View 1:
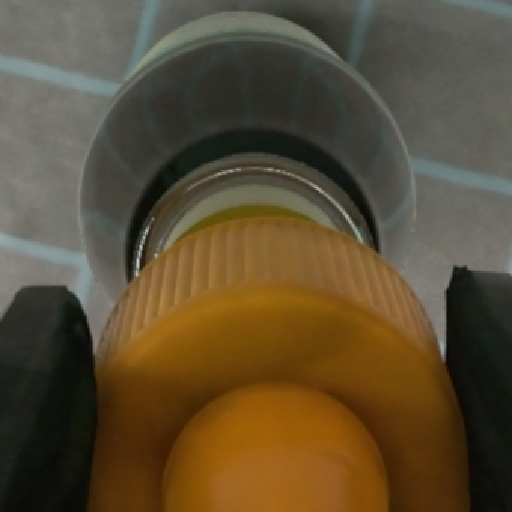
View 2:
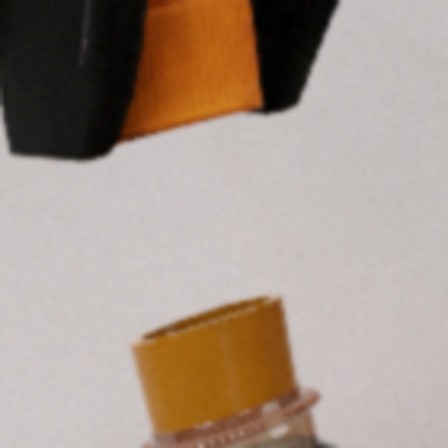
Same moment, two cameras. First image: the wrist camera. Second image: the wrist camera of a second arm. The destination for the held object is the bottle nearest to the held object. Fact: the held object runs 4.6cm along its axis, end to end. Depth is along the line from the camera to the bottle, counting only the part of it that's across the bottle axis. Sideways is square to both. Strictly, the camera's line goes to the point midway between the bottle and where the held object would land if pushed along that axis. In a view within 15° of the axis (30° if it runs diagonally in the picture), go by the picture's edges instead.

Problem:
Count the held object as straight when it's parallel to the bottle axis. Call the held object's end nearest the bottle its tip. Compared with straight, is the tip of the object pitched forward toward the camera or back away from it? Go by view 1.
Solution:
The tip is pitched forward toward the camera.
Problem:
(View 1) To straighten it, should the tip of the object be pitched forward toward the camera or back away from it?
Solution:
The tip should be pitched back away from the camera.
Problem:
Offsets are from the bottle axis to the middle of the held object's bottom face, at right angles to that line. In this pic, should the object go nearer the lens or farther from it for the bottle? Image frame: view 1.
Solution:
Farther
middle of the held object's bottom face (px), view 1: x=268, y=389
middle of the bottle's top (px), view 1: x=257, y=316
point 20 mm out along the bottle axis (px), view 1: x=262, y=372
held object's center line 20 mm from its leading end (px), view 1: x=277, y=494
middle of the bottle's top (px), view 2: x=204, y=317
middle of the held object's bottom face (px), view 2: x=163, y=131
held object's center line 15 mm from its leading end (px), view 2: x=155, y=43
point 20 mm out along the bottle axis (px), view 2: x=184, y=201
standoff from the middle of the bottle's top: 33 mm
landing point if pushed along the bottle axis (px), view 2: x=195, y=319
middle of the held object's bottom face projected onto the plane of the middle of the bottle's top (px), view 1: x=258, y=293
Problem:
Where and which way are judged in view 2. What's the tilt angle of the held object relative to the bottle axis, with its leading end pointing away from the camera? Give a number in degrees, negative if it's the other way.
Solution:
2
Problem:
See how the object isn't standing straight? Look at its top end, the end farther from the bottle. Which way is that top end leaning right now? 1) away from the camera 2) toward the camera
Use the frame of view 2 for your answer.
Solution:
2
